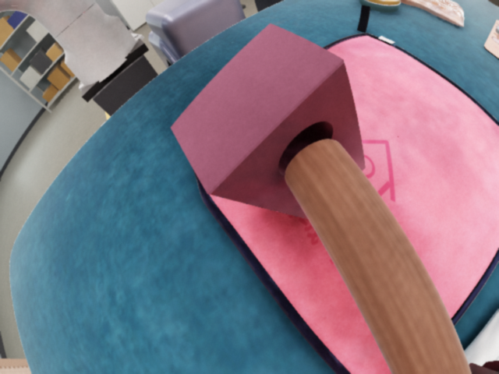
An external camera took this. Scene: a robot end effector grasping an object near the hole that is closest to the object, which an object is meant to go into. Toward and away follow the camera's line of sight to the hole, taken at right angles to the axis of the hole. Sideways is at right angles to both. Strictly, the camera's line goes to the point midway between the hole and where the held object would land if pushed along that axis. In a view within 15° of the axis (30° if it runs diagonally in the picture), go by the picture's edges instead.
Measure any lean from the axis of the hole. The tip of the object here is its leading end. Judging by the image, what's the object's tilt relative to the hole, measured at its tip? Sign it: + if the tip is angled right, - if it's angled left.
6.7°
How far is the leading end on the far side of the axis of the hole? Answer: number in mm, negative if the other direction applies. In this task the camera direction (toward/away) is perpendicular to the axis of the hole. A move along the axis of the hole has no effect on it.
+3.3
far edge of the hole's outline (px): (316, 160)
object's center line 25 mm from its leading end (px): (348, 215)
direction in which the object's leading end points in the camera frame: [-0.41, -0.78, 0.48]
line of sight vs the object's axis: 63.7°
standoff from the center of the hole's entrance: 2.3 mm
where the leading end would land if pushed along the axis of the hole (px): (306, 155)
